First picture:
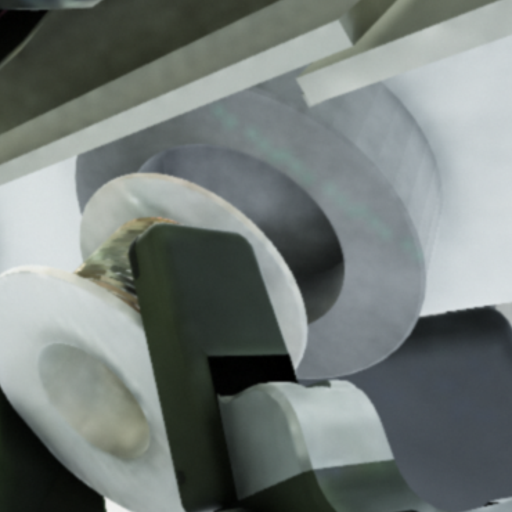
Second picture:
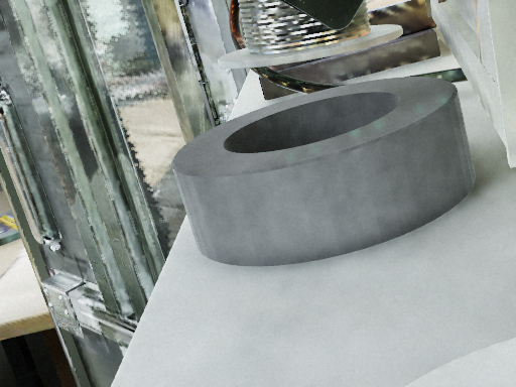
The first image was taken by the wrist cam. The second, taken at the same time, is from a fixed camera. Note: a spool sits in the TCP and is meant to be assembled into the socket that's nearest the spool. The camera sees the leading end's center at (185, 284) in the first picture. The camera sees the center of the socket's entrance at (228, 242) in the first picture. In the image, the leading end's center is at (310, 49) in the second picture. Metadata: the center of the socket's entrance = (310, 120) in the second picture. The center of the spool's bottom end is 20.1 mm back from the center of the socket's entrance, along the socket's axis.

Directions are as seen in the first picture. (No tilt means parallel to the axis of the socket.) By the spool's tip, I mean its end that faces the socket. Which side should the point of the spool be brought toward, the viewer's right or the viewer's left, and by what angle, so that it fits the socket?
The viewer's left, 6°
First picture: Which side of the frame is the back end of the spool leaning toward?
Left
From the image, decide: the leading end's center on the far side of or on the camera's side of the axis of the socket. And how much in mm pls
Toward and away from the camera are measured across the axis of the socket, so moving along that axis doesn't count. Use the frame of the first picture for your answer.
Camera's side, 5 mm
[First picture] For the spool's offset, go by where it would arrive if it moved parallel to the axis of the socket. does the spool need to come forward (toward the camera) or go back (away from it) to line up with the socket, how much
back, 5 mm
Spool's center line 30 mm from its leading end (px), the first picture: (94, 396)
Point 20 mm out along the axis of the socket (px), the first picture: (191, 305)
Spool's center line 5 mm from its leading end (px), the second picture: (307, 31)
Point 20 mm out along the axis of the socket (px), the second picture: (292, 53)
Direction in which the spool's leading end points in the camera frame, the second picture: [0.18, 0.95, 0.25]
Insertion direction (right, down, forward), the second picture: [0.27, 0.92, 0.28]
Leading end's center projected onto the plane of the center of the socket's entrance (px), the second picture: (327, 118)
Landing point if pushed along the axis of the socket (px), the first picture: (224, 222)
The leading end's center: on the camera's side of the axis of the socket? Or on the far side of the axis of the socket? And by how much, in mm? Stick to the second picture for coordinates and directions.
Camera's side, 3 mm
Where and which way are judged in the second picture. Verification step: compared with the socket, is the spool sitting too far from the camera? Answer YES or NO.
NO
